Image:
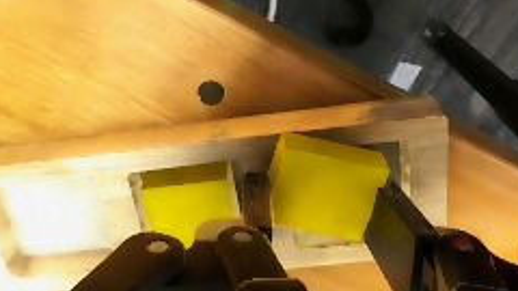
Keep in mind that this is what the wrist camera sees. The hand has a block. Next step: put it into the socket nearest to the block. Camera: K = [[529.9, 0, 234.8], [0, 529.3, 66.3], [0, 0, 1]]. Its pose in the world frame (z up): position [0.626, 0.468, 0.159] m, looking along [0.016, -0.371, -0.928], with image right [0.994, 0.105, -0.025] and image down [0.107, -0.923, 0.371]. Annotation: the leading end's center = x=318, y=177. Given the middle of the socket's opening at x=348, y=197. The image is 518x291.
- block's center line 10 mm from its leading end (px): x=323, y=195
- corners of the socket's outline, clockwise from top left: x=281, y=152, x=409, y=138, x=411, y=238, x=294, y=250
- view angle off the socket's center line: 37°
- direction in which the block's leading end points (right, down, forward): [0.00, -0.34, 0.94]
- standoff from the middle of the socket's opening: 3.6 mm
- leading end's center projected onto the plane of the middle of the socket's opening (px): x=317, y=170
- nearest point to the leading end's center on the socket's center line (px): x=350, y=204
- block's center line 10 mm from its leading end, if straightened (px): x=322, y=196
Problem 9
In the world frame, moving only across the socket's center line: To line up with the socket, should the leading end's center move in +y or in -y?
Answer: -y
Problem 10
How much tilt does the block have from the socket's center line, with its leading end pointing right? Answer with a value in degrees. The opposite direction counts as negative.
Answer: -2
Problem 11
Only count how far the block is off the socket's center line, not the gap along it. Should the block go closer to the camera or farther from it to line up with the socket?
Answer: Farther
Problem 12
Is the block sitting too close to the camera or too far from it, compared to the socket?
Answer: Too close
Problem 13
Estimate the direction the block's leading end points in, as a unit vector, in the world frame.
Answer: [-0.02, -0.03, -1.00]
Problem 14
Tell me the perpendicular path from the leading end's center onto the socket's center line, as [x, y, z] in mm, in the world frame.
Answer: [11.7, -8.7, 0.0]
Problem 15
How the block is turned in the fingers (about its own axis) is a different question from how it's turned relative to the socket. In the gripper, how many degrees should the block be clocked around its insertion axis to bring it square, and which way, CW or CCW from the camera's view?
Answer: 11° CCW
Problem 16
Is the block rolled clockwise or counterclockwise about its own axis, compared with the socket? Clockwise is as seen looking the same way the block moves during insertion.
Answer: clockwise
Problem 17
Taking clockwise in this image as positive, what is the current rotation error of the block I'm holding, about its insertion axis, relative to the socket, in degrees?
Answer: +22°
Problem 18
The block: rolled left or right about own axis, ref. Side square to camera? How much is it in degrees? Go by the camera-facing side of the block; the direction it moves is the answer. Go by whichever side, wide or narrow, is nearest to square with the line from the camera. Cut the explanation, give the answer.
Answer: 30° right
